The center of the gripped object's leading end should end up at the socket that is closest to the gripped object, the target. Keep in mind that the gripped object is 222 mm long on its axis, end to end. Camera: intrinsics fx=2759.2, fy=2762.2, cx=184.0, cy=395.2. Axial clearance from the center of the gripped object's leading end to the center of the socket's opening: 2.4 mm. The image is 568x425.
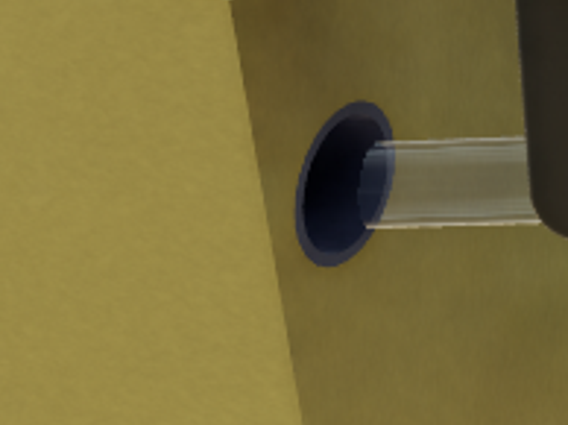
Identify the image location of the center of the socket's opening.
(346, 183)
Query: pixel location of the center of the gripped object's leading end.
(373, 185)
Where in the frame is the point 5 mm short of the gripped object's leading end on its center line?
(435, 182)
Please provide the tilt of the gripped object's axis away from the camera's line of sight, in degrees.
74
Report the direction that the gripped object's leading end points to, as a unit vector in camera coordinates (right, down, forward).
[-0.94, 0.01, 0.34]
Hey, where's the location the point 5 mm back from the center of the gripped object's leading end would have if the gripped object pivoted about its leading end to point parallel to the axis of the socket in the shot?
(430, 191)
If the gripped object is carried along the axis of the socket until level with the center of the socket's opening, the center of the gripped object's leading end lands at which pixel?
(346, 182)
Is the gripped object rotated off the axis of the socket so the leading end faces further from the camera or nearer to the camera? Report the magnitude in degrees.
11° nearer
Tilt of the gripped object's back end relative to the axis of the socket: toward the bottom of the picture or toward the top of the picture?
up
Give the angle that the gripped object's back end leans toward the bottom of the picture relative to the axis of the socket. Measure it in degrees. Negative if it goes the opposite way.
-8
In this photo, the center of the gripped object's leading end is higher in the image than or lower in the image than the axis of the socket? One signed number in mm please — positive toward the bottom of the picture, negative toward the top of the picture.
-0.1
